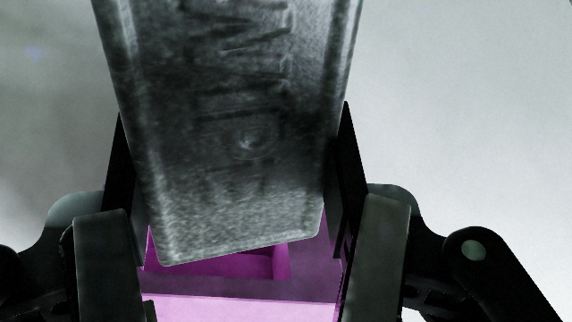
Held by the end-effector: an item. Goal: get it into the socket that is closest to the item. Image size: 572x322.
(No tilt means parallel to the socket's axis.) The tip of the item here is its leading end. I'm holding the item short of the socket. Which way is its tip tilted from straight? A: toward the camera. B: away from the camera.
B
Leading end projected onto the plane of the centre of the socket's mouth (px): x=223, y=253
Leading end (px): x=232, y=212
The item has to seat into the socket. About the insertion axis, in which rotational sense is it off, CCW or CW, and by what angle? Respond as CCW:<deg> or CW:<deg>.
CCW:11
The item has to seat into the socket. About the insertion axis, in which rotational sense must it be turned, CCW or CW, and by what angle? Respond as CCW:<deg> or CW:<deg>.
CW:11
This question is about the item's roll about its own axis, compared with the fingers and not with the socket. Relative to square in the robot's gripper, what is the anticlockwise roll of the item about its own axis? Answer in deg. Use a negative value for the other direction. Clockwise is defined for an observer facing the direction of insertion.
+11
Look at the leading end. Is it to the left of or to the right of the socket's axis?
Right
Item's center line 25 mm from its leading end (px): x=230, y=163
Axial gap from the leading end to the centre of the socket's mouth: 20 mm
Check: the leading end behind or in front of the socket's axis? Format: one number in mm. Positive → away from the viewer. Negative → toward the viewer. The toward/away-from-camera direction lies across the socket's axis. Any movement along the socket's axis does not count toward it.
-6
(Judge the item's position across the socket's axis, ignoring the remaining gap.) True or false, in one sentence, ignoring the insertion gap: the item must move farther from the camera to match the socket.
True, it must move farther from the camera.
